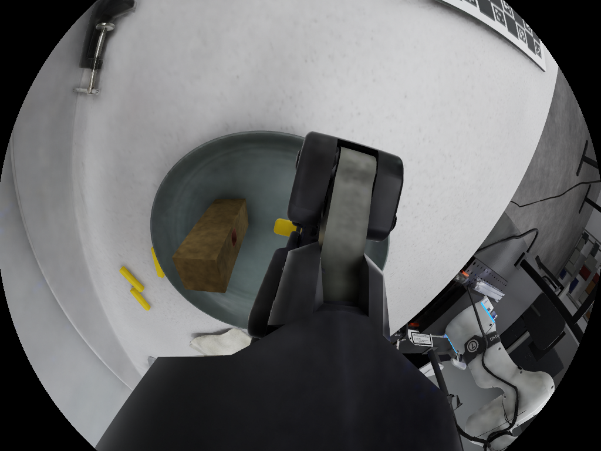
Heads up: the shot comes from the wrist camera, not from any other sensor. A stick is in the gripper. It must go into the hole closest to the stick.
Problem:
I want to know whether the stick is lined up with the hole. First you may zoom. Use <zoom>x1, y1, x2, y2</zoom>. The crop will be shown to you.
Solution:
<zoom>210, 170, 310, 270</zoom>
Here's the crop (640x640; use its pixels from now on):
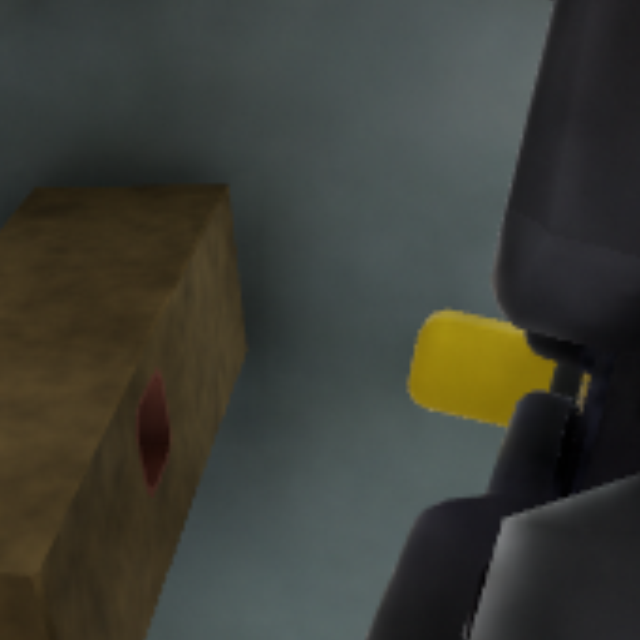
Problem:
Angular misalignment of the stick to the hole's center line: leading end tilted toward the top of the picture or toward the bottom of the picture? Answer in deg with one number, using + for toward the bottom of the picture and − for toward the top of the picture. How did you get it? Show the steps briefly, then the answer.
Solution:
Leading end at (415, 353)
10 mm back along its center line: (499, 372)
If it were straight, that would be at (501, 353)
The difference has a component of 18.6 px toward the bottom of the picture
At about 8.53 px/mm, that's 18.6 / 8.53 = 2.2 mm
Its rear end leans asin(2.2 / 10) = 13° that way, so its leading end points toward the top of the picture
Answer: -13
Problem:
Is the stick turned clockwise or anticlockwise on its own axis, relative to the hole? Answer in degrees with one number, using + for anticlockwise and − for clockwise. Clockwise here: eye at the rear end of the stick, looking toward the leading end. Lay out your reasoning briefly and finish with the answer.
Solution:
Across its leading end, its midline runs from (407, 394) to (424, 311)
Matched to the hole, that would run from (409, 389) to (422, 316)
So it's rolled about 19° clockwise
Answer: -19
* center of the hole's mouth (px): (154, 431)
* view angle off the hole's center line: 74 degrees
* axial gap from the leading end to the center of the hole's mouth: 32.7 mm
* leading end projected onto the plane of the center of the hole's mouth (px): (146, 352)
